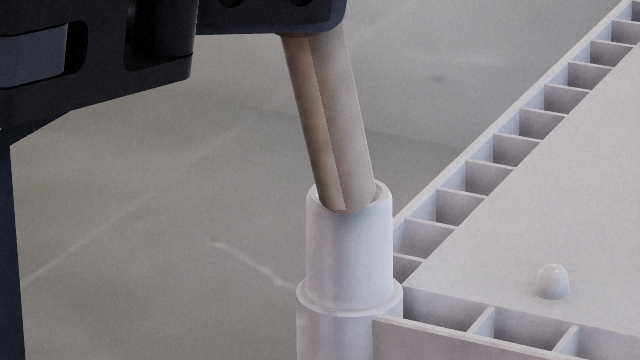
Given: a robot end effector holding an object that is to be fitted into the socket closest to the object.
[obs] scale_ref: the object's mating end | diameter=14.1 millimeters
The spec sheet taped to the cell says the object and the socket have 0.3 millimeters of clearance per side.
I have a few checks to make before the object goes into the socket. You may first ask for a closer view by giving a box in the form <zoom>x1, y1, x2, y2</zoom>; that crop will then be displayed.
<zoom>170, 10, 520, 360</zoom>
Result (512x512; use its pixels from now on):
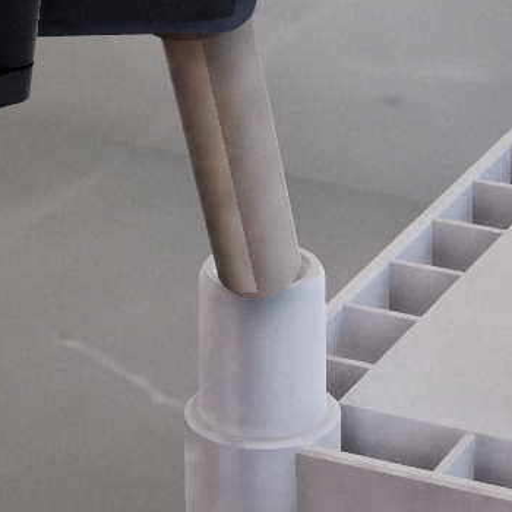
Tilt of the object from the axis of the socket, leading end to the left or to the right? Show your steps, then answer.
Leading end at (261, 281)
30 mm back along its center line: (224, 118)
If it were straight, that would be at (260, 104)
The difference has a component of 35.7 px to the left
At about 6.54 px/mm, that's 35.7 / 6.54 = 5.5 mm
Its tail end leans asin(5.5 / 30) = 11° that way, so its leading end points to the right
Final answer: Right
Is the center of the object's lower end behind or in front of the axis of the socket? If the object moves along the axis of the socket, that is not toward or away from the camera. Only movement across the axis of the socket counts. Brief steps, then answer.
Leading end at (261, 281), socket at (262, 265)
Gap along the axis ≈ 2.1 mm
Pushed straight in, it lands at (261, 293)
Its miss has a component of 27.8 px toward the viewer
Scale that way ≈ 2.66 px/mm
Offset = 27.8 / 2.66 = 10.5 mm
Final answer: In front
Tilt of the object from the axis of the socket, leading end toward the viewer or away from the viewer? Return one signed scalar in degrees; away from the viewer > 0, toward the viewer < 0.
7
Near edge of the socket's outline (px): (262, 286)
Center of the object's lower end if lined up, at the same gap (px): (262, 253)
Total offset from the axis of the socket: 10.4 mm
